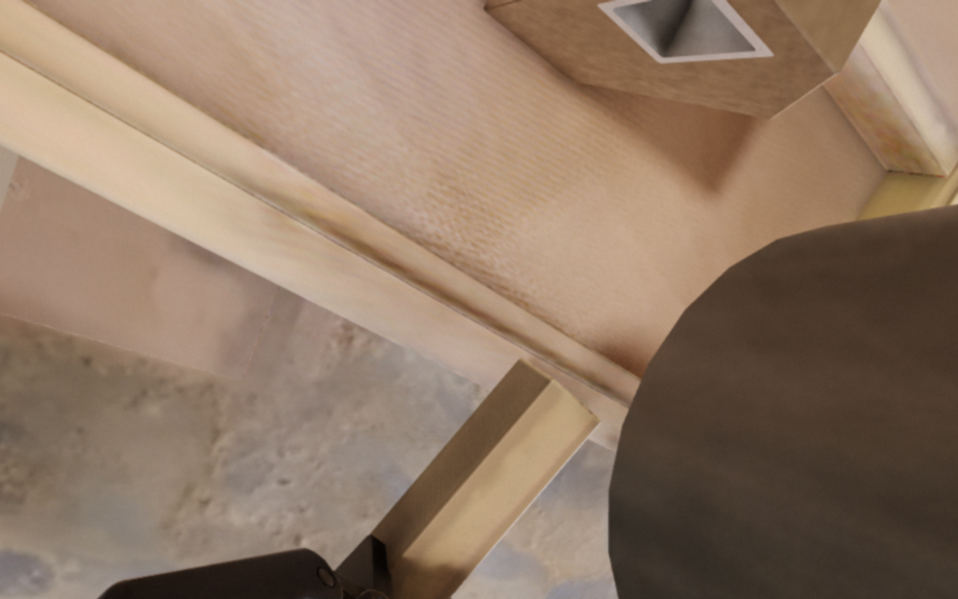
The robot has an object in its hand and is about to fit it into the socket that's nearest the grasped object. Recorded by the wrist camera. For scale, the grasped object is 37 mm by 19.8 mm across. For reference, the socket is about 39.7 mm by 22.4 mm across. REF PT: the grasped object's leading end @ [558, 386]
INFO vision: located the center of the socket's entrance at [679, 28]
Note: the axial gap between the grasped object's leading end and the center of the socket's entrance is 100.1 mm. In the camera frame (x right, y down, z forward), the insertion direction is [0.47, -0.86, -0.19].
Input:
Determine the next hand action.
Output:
Tilt the object's rear end 12° right and 9° farther from the camera, pivoting on its leading end. Roll it 16° clockwise, as seen from its rear end. Shift the object 18 mm left and 3 mm closer to the camera. Then push it straight in.
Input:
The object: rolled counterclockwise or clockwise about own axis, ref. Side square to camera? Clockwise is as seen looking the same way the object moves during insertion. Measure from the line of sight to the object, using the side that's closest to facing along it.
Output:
clockwise
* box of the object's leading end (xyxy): [520, 356, 603, 421]
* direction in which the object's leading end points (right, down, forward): [0.65, -0.76, -0.02]
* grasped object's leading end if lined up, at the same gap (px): [506, 360]
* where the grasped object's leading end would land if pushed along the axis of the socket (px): [734, 65]
